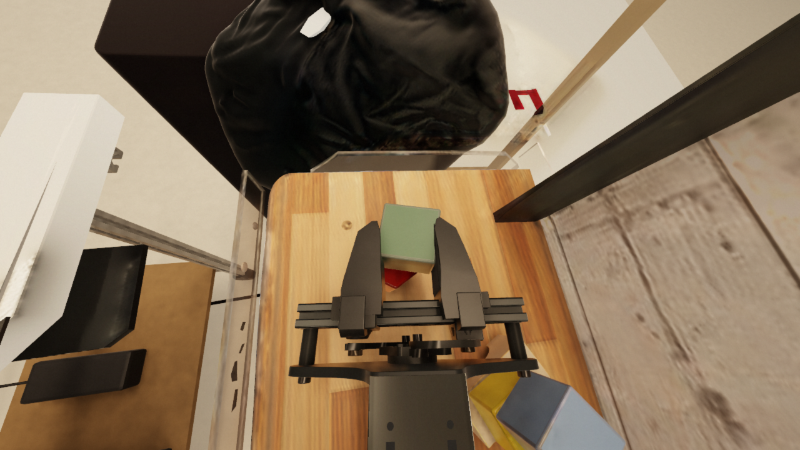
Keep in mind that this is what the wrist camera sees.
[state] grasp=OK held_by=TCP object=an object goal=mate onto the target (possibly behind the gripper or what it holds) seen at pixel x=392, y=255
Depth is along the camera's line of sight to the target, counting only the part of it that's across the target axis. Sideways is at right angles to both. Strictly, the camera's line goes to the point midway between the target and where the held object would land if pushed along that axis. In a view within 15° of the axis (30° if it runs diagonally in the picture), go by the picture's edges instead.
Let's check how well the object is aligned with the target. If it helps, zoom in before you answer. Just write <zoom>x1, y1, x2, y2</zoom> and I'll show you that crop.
<zoom>330, 160, 490, 320</zoom>
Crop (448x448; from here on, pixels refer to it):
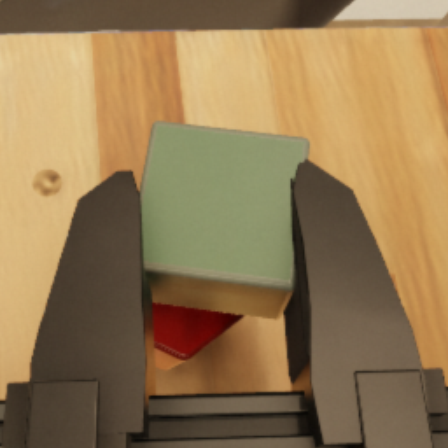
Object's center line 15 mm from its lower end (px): [218, 222]

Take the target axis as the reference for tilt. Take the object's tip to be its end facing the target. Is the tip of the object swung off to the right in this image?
Yes.

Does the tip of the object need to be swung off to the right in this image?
No.

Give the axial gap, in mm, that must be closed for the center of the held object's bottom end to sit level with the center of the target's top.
Hard to tell when looking along the axis: roughly 14 to 32 mm. A side view would settle it.
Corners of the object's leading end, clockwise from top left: [163, 175], [294, 191], [281, 321], [140, 301]
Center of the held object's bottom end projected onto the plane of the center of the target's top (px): [206, 264]
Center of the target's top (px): [175, 267]
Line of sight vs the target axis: 14 degrees
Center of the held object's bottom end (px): [219, 245]
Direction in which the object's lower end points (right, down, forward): [0.04, 0.38, 0.92]

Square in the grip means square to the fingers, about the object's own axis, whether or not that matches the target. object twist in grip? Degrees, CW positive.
+10°

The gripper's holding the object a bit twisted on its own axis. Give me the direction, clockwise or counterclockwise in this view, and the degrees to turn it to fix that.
Counterclockwise, 10°

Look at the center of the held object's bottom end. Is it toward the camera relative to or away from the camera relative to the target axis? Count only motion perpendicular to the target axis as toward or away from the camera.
Away
